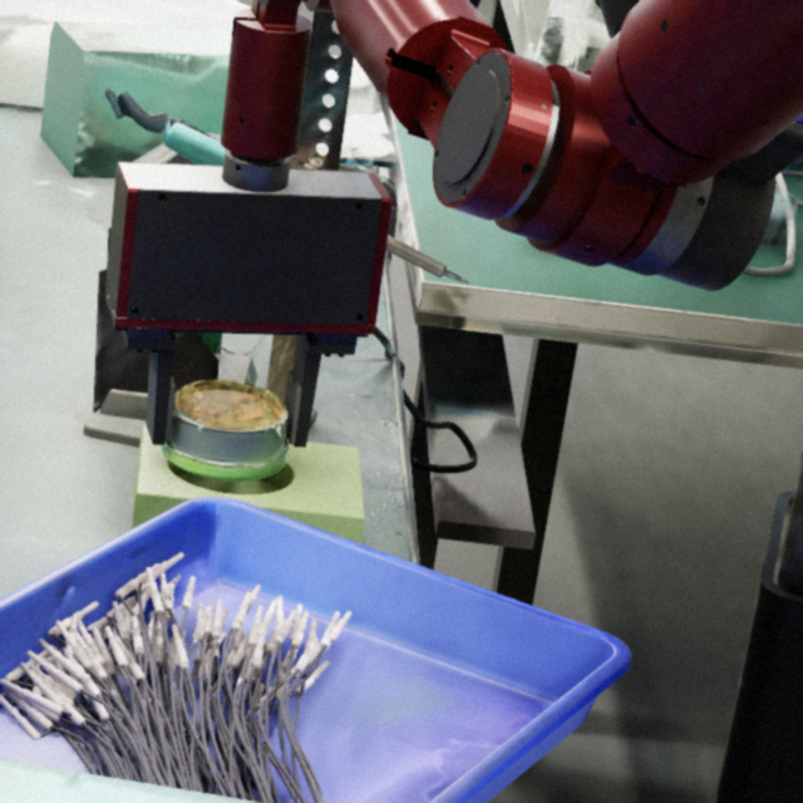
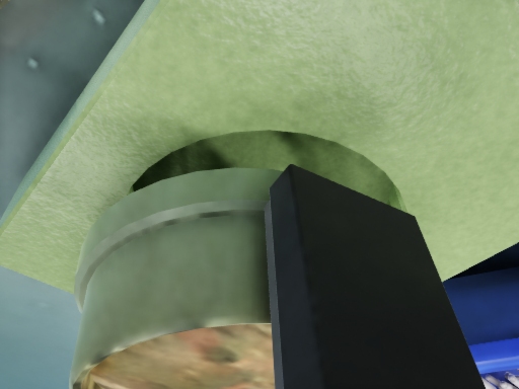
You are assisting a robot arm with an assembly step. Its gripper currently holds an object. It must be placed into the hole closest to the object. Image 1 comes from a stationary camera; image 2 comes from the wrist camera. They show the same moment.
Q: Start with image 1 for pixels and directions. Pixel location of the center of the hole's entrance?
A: (230, 468)
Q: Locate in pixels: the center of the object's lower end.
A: (224, 452)
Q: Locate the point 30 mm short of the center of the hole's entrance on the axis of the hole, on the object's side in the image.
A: (237, 420)
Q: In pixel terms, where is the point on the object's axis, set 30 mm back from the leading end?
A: (229, 407)
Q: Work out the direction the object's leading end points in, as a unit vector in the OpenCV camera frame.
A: [-0.14, 0.89, 0.44]
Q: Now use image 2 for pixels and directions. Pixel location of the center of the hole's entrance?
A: (263, 246)
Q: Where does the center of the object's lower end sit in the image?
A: (236, 269)
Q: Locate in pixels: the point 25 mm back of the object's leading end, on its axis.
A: (240, 368)
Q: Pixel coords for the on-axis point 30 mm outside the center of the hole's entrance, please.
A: (265, 354)
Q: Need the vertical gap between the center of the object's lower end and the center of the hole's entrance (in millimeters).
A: 7.2 mm
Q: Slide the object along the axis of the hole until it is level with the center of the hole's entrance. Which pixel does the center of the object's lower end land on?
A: (236, 247)
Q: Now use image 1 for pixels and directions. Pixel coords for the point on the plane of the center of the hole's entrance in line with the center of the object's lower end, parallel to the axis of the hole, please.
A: (222, 464)
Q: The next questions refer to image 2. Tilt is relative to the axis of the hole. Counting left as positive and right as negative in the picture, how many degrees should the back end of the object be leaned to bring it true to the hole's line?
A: 3.6°
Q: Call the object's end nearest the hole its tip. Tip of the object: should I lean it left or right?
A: Right.
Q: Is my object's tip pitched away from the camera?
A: No.
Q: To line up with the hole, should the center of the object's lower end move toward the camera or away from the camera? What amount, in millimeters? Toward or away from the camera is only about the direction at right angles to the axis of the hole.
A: toward, 0.6 mm
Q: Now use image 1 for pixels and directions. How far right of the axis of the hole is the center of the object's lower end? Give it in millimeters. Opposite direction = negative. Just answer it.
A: -5.1
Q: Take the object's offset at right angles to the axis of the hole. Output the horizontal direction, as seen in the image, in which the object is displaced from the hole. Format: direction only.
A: left
